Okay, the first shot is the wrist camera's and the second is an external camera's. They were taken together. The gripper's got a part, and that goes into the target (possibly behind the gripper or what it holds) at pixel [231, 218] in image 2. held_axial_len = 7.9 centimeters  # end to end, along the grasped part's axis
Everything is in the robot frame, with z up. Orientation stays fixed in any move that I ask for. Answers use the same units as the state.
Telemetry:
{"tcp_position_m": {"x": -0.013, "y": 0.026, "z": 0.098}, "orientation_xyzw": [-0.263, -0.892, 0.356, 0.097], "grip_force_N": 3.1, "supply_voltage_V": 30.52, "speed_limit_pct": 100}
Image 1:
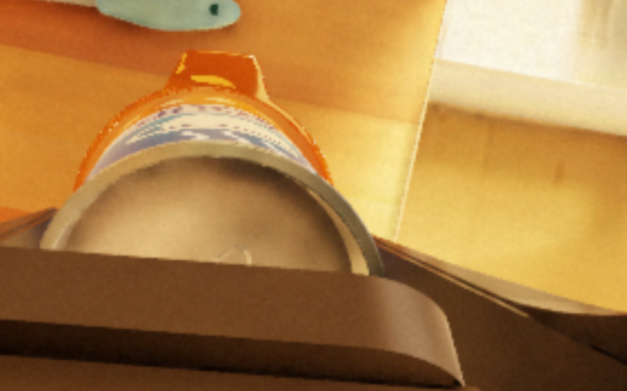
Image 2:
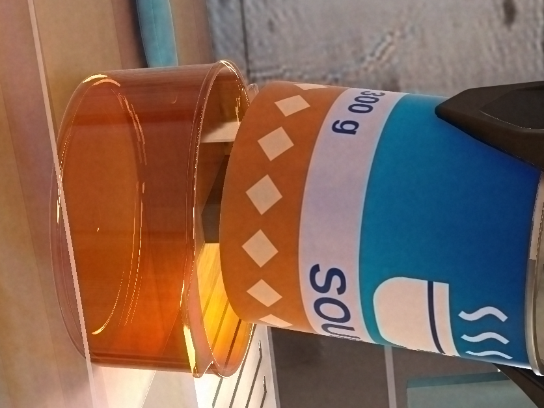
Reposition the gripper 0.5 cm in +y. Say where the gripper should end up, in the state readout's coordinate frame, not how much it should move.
{"x": -0.013, "y": 0.031, "z": 0.098}
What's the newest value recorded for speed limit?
100%
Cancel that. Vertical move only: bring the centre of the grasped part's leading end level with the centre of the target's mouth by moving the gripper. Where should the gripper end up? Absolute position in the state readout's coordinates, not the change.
{"x": -0.013, "y": 0.026, "z": 0.089}
